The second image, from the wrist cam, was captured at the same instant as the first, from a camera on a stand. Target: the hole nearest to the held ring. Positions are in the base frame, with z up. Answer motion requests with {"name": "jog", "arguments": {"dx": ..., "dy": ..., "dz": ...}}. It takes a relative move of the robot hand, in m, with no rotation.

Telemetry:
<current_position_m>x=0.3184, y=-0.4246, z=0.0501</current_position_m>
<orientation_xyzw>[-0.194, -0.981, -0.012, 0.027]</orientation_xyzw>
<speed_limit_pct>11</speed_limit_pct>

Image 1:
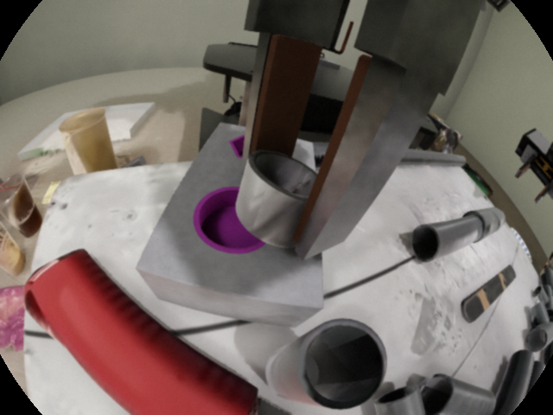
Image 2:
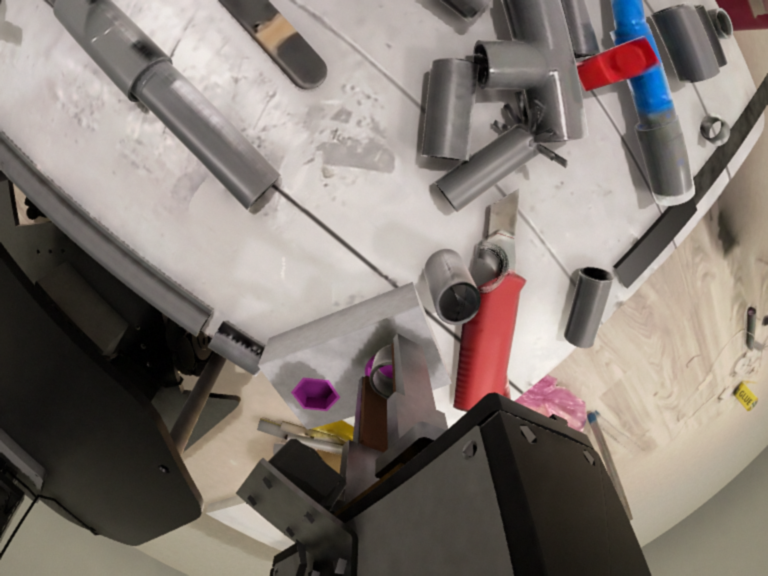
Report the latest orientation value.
[-0.194, -0.981, -0.012, 0.027]

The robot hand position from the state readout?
x=0.3184, y=-0.4246, z=0.0501

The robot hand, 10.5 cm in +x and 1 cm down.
{"name": "jog", "arguments": {"dx": 0.1050, "dy": 0.0000, "dz": -0.0100}}
